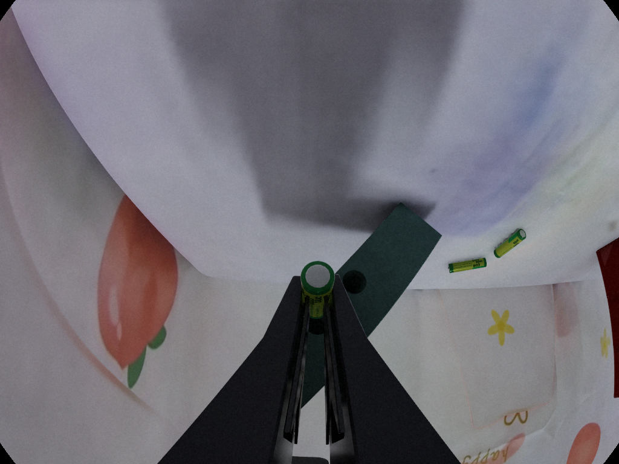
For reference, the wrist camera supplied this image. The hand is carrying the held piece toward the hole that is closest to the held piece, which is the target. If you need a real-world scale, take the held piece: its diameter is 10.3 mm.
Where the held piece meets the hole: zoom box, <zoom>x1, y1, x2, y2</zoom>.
<zoom>270, 260, 370, 360</zoom>
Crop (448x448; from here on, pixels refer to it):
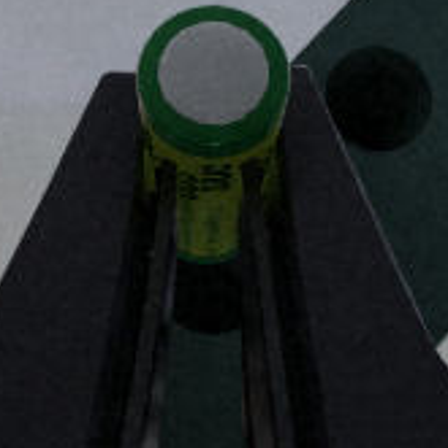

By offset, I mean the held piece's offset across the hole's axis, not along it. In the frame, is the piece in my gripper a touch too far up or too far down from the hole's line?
up

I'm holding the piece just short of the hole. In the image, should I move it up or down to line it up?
down

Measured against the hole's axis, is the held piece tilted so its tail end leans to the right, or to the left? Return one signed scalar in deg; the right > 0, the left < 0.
-4

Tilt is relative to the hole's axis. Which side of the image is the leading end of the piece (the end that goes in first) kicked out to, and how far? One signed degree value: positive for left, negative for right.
-4°

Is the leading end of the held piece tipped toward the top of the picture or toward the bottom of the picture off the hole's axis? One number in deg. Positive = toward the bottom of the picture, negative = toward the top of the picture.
1

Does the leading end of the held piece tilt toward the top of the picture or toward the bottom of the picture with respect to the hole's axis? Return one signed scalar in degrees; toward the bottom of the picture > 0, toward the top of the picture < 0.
1

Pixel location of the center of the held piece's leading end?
x=205, y=217

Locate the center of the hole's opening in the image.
x=212, y=276

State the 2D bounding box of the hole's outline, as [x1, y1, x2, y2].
[152, 219, 271, 333]

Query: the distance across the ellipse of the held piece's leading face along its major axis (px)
101

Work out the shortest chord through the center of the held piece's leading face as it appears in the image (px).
96

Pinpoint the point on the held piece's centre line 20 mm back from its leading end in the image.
x=208, y=165

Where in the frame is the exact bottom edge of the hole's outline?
x=212, y=334

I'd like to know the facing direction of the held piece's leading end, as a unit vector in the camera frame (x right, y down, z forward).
[0.01, 0.50, 0.87]

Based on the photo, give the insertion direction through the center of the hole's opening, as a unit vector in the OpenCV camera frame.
[-0.06, 0.47, 0.88]

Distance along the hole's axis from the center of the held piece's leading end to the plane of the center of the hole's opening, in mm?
Unclear from nearly end-on: about 0 to 14 mm. A side view would help.

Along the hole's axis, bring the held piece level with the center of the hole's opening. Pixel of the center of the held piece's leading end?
x=197, y=237

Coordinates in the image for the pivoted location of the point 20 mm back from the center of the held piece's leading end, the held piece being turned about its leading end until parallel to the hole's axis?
x=225, y=171
